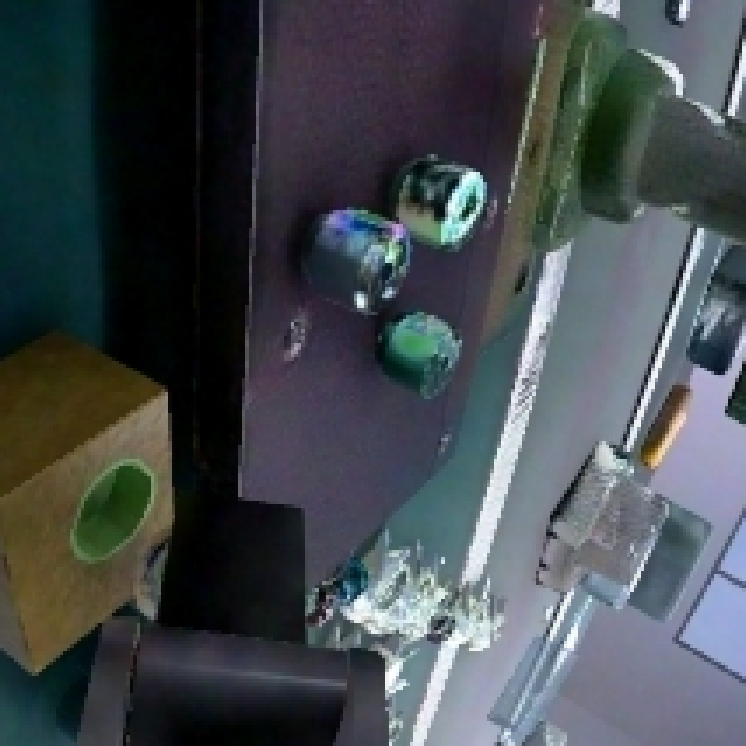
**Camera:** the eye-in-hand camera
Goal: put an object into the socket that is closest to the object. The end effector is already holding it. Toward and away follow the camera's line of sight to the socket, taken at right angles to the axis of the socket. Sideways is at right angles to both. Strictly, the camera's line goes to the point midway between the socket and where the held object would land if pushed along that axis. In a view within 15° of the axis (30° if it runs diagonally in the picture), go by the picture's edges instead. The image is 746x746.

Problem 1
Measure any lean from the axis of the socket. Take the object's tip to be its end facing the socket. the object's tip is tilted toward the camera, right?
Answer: yes
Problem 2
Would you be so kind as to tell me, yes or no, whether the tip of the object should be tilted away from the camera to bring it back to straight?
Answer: Yes
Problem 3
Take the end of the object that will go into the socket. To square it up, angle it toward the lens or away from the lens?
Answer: Away from the lens
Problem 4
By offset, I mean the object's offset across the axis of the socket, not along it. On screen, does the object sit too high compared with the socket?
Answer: No
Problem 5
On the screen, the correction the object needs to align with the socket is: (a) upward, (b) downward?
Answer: (a) upward
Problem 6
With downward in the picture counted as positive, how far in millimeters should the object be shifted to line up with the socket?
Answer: -3.6 mm
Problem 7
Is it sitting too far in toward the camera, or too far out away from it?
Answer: Too far out away from it
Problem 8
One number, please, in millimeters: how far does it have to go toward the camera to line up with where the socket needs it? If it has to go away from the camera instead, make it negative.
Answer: +4.0 mm
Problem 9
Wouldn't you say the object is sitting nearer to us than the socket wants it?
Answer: No
